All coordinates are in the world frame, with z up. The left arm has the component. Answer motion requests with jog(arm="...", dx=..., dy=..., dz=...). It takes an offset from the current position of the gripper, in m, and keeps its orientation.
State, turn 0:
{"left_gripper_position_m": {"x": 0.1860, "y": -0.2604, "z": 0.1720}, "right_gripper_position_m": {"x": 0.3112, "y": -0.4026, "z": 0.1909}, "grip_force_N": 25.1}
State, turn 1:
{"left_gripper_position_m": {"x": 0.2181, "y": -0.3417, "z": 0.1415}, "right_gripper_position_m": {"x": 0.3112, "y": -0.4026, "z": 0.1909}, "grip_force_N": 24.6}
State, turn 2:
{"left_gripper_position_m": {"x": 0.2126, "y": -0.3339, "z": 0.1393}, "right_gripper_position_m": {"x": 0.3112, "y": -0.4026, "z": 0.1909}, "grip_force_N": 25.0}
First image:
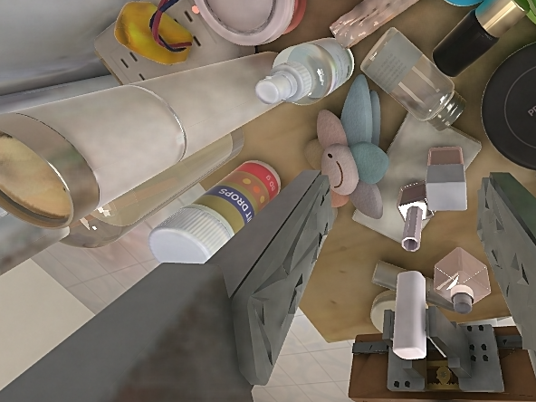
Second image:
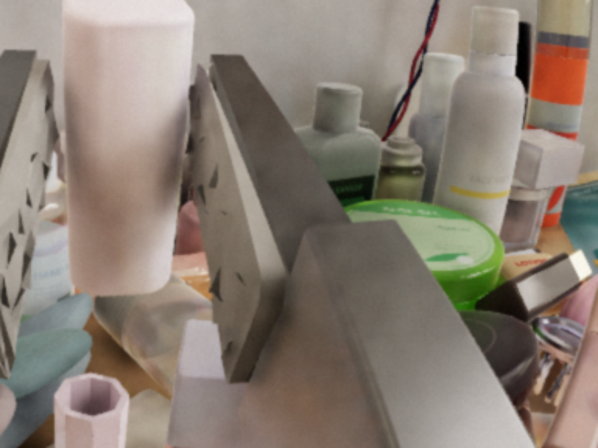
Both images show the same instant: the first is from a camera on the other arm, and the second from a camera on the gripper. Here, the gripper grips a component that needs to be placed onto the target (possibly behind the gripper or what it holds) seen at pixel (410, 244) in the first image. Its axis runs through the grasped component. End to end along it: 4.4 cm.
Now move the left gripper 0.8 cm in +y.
jog(arm="left", dx=0.0000, dy=0.0080, dz=0.0000)

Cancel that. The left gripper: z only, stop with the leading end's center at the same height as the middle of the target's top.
jog(arm="left", dx=0.0000, dy=0.0000, dz=-0.0312)
